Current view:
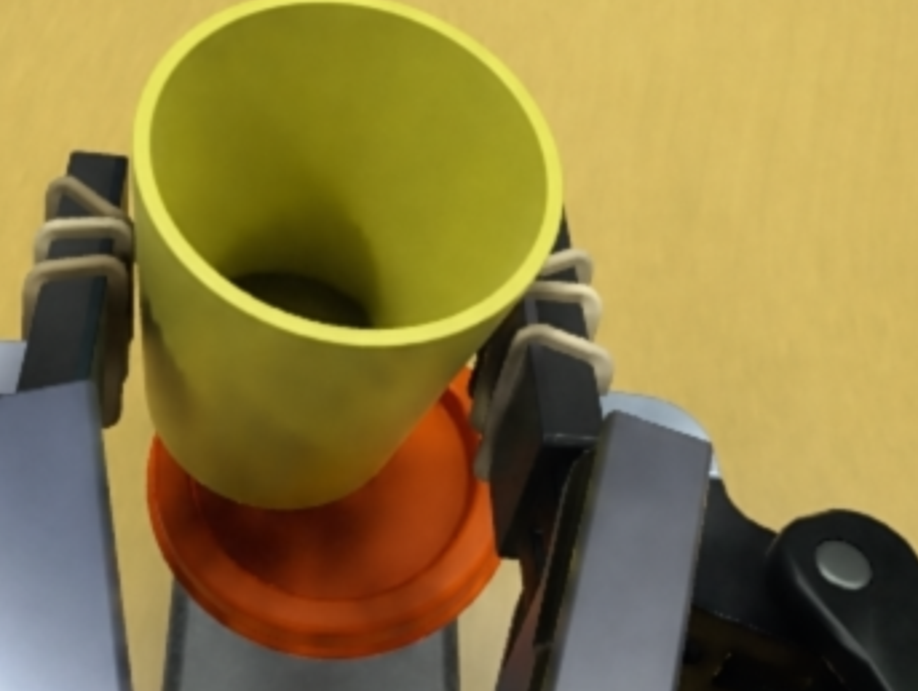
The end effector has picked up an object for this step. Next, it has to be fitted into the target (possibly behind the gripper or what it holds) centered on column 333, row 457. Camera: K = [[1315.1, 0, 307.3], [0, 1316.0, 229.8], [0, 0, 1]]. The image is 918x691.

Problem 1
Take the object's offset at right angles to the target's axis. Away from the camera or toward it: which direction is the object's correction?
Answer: Toward the camera.

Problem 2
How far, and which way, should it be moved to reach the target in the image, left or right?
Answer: 7.6 mm right

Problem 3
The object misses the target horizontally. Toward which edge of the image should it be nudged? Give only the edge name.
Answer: right

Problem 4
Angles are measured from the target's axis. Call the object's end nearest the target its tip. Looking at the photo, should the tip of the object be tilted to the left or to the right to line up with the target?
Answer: To the right.

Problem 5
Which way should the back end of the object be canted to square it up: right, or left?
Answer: It should be canted left.

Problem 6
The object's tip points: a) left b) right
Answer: a

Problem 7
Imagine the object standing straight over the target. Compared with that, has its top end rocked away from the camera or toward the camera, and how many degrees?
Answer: Toward the camera, 3 degrees.

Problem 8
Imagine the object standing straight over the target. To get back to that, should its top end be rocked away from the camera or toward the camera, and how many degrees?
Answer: Away from the camera, 3 degrees.

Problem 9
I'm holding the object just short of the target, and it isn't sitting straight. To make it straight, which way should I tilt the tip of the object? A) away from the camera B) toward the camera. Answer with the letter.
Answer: B
